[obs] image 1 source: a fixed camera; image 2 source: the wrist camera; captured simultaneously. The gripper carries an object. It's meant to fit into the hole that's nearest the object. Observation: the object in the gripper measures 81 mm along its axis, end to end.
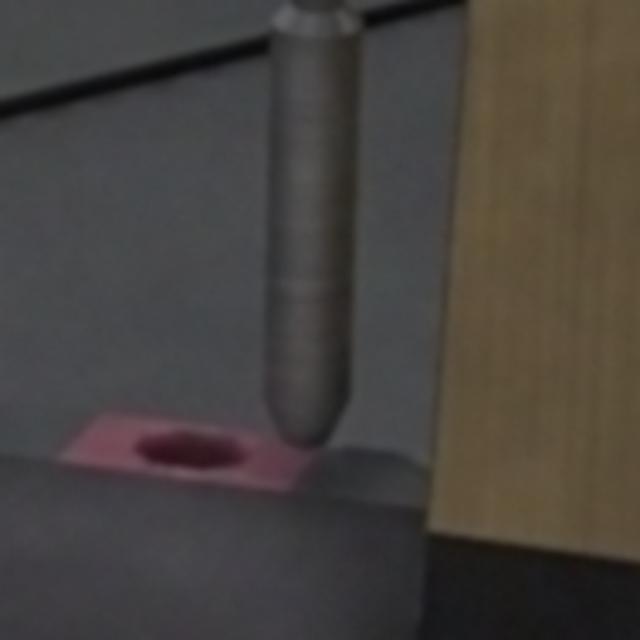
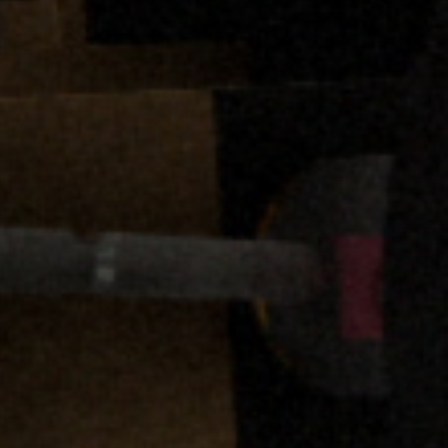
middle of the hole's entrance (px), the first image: (192, 451)
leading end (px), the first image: (305, 441)
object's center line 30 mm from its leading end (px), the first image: (316, 27)
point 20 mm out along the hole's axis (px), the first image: (210, 170)
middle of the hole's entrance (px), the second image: (394, 288)
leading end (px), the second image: (321, 272)
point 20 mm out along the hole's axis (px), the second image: (253, 309)
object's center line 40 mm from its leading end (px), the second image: (13, 260)
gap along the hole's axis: 2.4 mm
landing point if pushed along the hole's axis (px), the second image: (337, 270)
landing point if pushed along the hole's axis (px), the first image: (302, 475)
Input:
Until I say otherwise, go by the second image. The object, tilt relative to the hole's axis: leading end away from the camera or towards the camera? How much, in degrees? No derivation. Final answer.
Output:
away, 1°
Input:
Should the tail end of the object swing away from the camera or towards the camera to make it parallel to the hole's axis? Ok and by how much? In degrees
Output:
away, 1°
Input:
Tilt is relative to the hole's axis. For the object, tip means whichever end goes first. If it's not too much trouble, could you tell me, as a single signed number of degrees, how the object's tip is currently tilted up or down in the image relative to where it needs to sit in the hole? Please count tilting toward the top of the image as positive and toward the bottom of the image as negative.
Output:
-7°
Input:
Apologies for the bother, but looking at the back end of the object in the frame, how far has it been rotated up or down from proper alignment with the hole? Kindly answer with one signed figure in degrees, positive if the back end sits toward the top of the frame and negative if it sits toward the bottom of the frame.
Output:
+7°
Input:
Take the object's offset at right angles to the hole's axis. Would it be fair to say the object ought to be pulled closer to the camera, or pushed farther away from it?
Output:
pulled
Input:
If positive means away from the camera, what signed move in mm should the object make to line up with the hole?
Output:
-7.9 mm
